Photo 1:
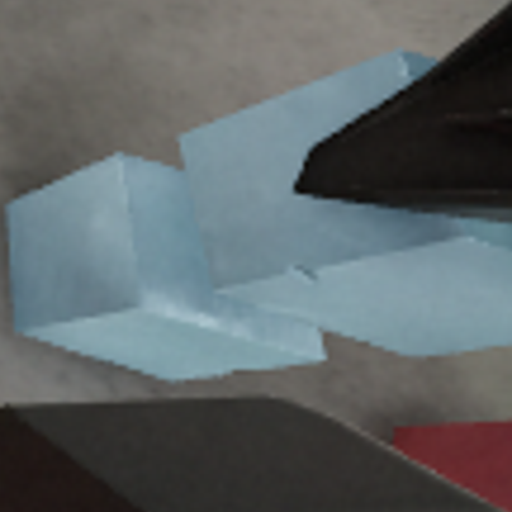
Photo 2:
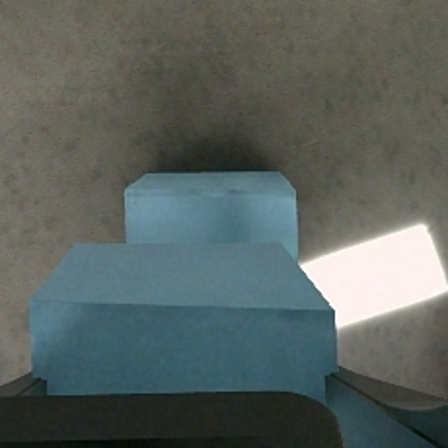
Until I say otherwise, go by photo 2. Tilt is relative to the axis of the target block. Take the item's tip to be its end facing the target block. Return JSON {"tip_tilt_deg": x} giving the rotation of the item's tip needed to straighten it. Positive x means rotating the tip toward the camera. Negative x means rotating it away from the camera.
{"tip_tilt_deg": 2}
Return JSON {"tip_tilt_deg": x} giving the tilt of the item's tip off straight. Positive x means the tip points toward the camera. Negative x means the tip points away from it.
{"tip_tilt_deg": -2}
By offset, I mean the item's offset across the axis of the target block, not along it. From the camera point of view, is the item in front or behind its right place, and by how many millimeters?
Behind, 10 mm
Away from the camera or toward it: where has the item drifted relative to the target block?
Away from it
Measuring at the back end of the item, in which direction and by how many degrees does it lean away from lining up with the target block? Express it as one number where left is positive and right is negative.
-5°
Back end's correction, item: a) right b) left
b
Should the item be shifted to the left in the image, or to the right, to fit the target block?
It should be shifted to the right.
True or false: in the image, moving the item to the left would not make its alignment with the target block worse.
False
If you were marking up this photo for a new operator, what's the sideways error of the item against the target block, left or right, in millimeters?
Left, 7 mm
